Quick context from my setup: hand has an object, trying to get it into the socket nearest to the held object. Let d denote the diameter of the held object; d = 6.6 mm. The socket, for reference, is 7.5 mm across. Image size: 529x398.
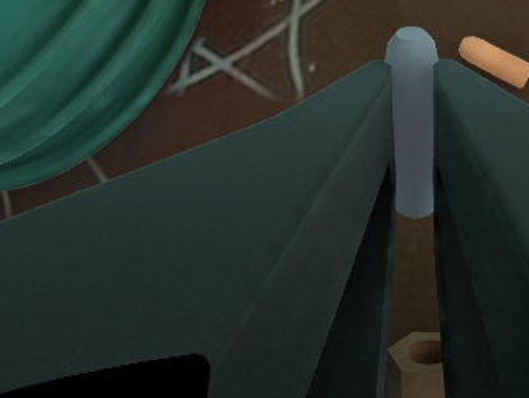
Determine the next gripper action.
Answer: Swing the object's tail end 23 degrees further from the camera, pivoting on its leading end. Move the object 1.6 mm to the right. Then push it straight in.

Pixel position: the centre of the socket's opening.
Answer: (429, 351)

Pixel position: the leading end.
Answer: (415, 205)

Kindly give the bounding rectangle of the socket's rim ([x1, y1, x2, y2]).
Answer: [405, 339, 452, 364]

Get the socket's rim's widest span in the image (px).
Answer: 47

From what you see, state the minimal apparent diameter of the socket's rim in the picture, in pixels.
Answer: 25

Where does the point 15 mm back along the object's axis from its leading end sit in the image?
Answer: (413, 121)

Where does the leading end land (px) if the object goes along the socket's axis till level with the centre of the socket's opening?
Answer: (419, 352)
